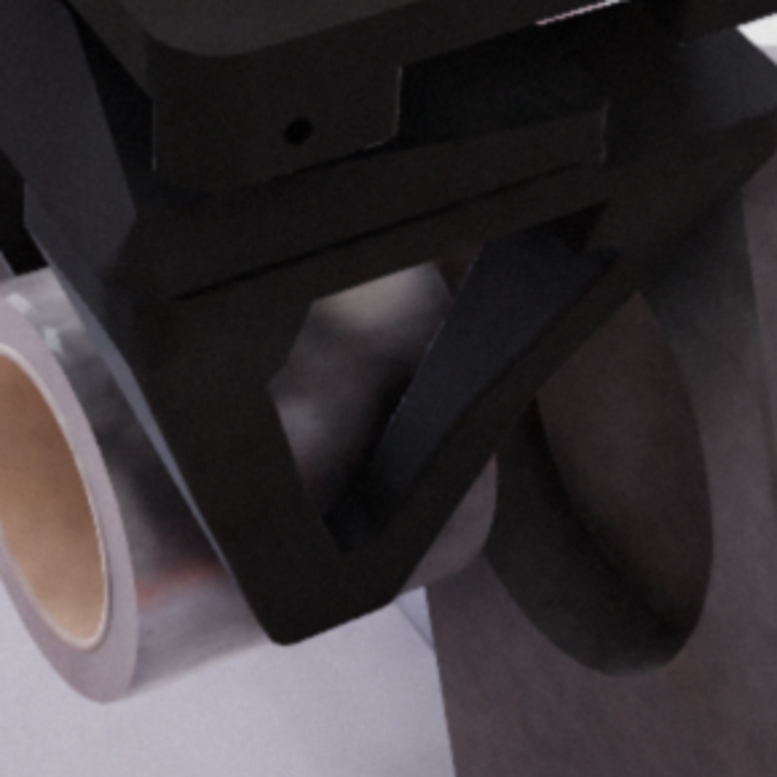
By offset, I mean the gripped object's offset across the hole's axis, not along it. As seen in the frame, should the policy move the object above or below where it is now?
Below
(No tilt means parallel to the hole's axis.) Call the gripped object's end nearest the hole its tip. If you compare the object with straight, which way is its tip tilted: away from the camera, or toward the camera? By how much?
Toward the camera, 2 degrees
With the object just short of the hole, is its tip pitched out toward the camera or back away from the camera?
Out toward the camera
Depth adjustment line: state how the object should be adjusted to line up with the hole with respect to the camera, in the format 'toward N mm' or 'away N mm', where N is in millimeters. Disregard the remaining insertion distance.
toward 27.1 mm
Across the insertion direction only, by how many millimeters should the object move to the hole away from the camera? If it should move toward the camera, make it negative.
-27.1 mm
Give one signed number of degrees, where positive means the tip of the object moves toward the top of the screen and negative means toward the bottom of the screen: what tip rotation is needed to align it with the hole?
-2
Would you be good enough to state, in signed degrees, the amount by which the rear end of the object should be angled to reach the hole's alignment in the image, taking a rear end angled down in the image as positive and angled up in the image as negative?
-2°
